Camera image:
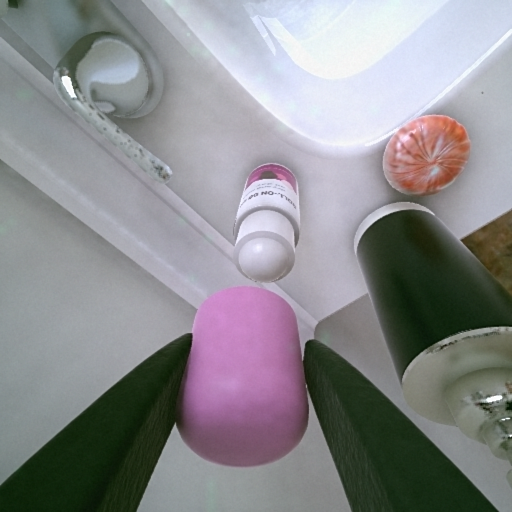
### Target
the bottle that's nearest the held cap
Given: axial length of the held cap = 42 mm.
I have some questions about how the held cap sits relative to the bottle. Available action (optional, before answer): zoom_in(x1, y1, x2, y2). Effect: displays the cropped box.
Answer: zoom_in(140, 200, 360, 420)
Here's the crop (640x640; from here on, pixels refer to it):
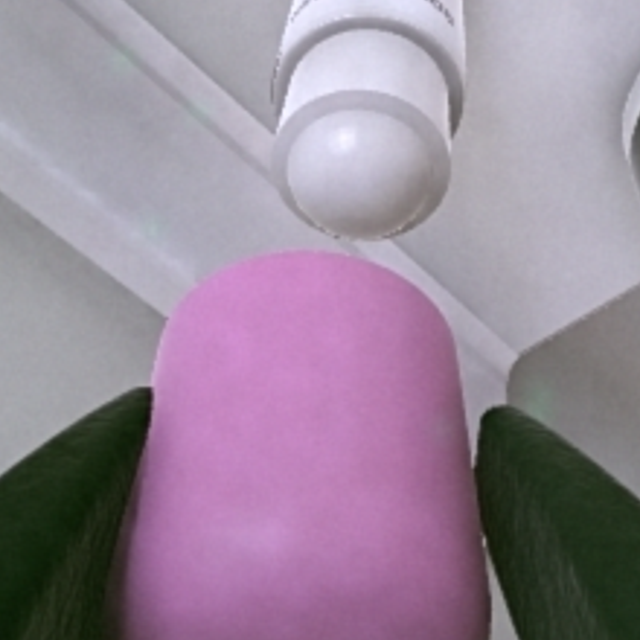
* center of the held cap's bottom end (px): [308, 366]
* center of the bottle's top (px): [355, 208]
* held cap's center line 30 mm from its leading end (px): [298, 592]
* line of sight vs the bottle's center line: 36 degrees
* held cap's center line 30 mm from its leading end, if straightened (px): [274, 593]
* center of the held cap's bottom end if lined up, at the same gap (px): [336, 377]
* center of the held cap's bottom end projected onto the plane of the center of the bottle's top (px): [333, 199]
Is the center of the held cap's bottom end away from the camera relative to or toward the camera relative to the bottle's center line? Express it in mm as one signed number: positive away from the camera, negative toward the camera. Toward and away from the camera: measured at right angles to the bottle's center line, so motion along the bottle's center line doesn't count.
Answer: -1.1
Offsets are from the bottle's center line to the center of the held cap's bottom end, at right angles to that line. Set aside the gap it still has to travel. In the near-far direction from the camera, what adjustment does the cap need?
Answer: Move it farther from the camera.
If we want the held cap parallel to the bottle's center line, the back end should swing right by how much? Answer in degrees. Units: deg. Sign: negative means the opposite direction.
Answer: -4
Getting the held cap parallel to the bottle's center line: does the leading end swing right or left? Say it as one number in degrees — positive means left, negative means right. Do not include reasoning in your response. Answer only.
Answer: -4
